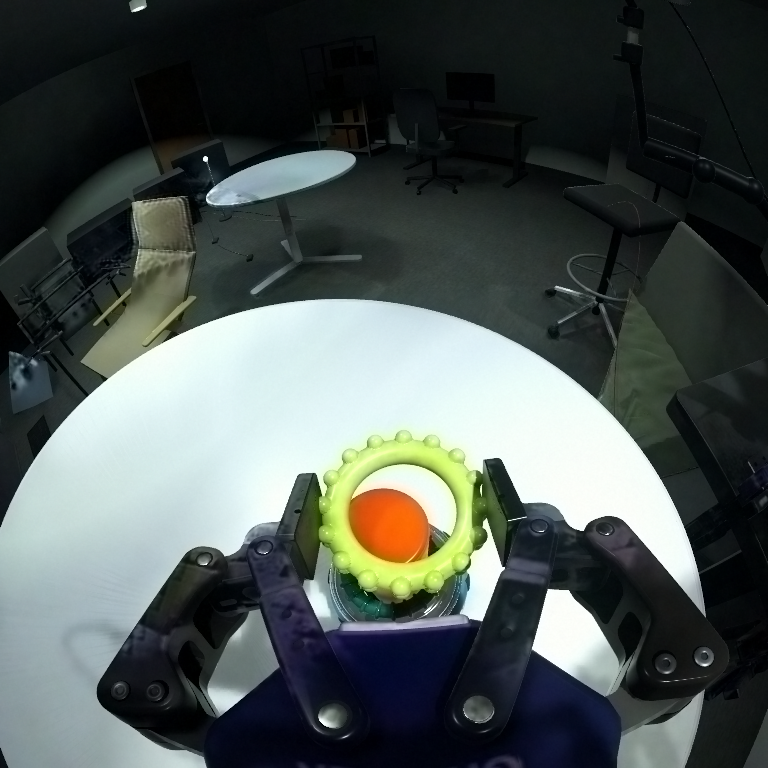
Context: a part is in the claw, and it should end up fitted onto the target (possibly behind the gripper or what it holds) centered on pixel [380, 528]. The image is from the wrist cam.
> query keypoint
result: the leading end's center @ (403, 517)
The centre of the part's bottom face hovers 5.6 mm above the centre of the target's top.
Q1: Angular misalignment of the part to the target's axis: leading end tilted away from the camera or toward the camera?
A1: away
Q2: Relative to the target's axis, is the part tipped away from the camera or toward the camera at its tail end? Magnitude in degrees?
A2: toward, 4°
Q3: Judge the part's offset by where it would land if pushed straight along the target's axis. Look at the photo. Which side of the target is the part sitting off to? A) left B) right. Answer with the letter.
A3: B
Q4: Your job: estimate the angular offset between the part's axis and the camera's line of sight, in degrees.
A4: 17°
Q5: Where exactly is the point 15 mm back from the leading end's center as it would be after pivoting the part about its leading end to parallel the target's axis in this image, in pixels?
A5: (401, 503)
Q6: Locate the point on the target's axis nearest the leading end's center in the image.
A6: (379, 524)
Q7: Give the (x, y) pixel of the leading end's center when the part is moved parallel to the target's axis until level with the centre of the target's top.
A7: (403, 521)
